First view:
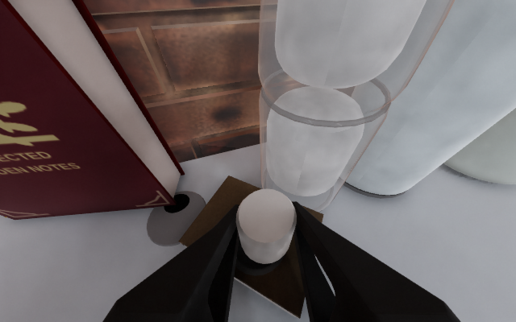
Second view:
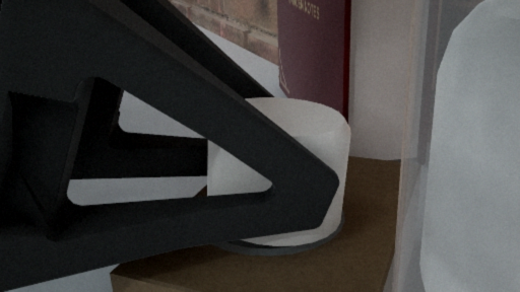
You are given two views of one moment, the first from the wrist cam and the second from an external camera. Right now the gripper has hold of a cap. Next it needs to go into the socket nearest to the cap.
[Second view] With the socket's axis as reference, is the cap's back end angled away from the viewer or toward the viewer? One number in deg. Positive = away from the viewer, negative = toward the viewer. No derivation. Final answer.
+1

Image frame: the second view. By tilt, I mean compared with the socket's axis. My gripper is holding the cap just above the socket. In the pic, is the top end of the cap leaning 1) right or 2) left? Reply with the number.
1

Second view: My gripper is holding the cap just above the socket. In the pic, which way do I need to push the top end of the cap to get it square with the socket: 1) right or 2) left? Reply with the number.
2

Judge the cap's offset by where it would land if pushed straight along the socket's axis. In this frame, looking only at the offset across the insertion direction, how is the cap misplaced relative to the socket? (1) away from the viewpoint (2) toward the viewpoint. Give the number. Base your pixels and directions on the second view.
2
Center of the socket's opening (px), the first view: [257, 237]
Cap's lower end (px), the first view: [265, 233]
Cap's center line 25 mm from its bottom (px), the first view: [266, 216]
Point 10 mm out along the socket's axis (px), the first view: [257, 232]
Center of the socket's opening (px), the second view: [267, 214]
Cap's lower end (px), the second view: [273, 211]
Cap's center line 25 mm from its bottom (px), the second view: [277, 128]
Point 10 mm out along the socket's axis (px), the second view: [266, 184]
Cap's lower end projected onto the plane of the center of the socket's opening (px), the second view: [274, 223]
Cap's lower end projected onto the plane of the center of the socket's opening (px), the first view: [265, 235]
